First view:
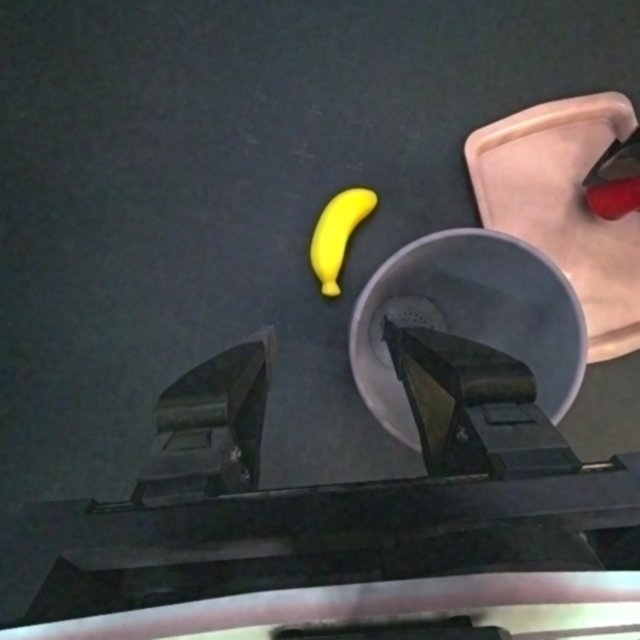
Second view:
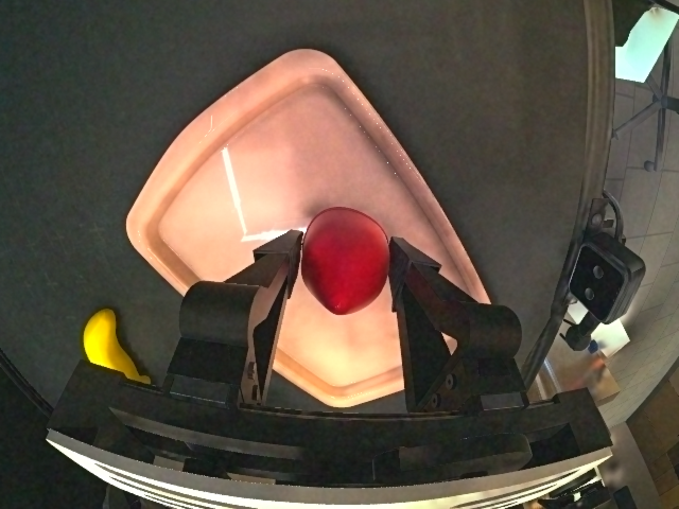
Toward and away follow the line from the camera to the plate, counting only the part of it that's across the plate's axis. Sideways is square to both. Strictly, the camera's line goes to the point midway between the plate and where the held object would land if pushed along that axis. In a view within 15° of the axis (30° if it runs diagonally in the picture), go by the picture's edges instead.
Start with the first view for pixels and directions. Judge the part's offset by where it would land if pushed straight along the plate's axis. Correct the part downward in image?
Yes
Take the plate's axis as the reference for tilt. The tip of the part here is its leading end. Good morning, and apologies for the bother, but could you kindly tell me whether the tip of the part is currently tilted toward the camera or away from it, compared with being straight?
Toward
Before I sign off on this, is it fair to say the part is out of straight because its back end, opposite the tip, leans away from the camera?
Yes
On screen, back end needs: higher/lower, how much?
Lower, 4°
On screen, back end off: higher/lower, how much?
Higher, 4°
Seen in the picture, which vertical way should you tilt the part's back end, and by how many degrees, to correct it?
Down, 4°
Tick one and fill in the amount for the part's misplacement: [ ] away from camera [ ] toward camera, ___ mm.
Away from camera, 25.8 mm
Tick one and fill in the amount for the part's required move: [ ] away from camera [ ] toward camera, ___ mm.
Toward camera, 25.8 mm
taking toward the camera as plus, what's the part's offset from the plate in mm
-25.8 mm
